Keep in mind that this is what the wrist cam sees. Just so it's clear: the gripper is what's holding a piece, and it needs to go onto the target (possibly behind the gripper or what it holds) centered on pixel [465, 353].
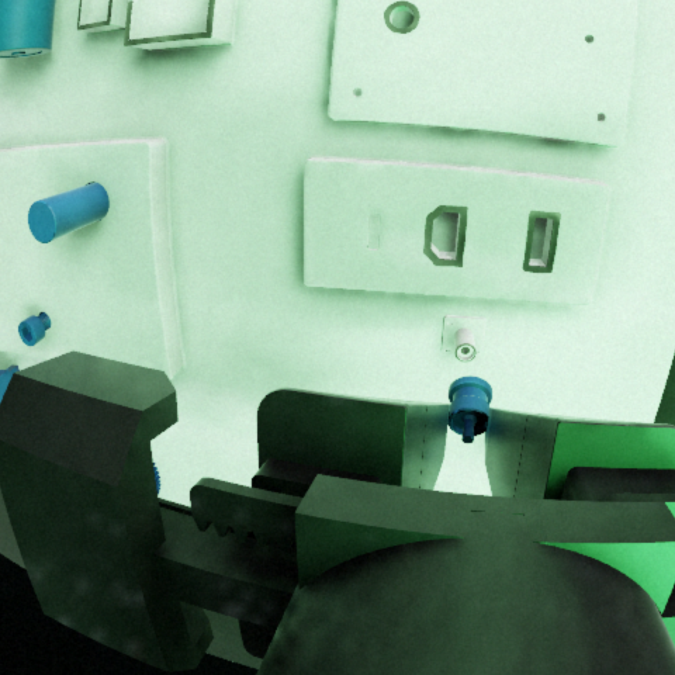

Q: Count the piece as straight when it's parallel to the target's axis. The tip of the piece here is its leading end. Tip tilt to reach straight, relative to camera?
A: 12° away from the camera.
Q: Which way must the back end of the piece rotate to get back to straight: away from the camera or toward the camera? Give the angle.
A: Toward the camera, 12°
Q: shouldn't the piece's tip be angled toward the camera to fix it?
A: no
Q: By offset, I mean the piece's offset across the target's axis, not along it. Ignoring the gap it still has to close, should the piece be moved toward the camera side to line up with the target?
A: No
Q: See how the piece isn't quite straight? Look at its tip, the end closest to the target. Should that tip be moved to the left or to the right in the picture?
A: Left
